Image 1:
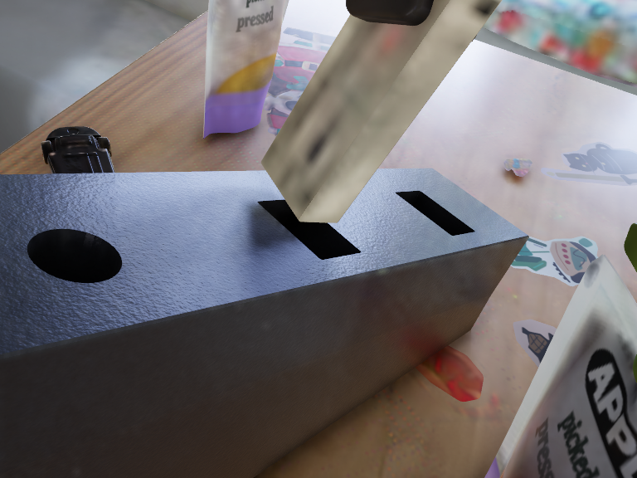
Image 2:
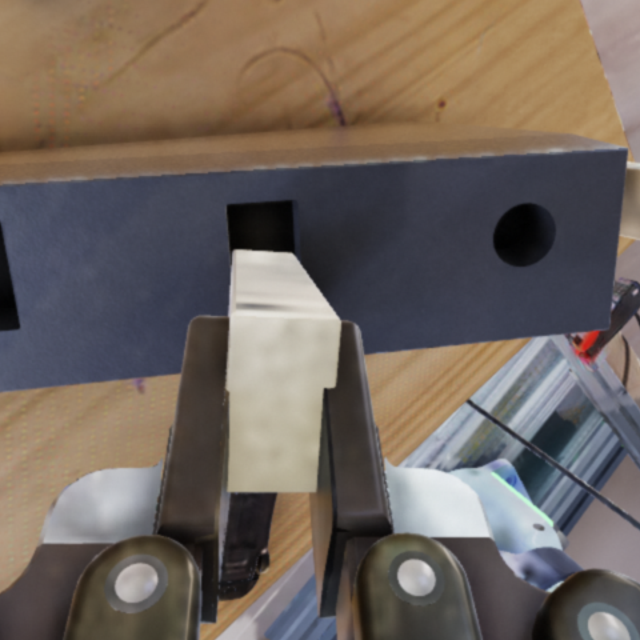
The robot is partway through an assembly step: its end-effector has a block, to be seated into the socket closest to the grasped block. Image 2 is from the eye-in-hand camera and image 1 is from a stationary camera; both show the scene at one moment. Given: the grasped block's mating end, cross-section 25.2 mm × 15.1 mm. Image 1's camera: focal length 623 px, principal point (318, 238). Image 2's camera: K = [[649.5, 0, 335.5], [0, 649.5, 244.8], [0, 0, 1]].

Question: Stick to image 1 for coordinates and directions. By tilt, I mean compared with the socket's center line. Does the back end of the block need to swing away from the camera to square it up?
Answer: Yes
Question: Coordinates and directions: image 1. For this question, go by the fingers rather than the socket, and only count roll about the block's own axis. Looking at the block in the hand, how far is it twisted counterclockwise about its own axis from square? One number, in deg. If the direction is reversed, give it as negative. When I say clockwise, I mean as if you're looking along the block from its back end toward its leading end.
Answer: -1
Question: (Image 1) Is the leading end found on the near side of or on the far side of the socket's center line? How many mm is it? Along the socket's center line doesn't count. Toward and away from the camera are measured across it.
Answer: Far side, 7.7 mm
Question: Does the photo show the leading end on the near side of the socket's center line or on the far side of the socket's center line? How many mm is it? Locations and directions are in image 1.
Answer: Far side, 7.7 mm
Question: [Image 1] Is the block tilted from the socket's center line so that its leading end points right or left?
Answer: Left
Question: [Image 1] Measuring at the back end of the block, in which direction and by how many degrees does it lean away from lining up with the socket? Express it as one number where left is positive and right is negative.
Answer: -8°
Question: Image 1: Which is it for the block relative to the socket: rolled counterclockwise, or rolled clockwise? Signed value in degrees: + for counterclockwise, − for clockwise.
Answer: -8
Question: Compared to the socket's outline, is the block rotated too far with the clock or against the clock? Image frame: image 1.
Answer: with
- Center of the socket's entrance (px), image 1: (309, 226)
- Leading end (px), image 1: (298, 193)
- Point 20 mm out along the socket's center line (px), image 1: (337, 165)
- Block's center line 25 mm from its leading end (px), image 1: (343, 124)
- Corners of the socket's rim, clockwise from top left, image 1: (256, 201), (299, 198), (362, 252), (321, 260)
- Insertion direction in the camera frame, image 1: [-0.39, 0.81, 0.44]
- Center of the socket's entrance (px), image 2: (265, 255)
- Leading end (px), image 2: (260, 300)
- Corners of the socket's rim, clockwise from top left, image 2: (225, 204), (298, 199), (302, 303), (233, 310)
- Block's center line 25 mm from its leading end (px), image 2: (264, 324)
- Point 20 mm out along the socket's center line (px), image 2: (271, 283)
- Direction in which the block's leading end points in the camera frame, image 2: [-0.16, -0.12, 0.98]
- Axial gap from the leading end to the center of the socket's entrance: 4.8 mm
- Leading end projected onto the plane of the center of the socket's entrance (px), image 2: (258, 293)
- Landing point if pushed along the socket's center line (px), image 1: (292, 206)
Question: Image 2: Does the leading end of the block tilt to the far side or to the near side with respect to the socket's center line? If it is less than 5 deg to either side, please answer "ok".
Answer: Far side
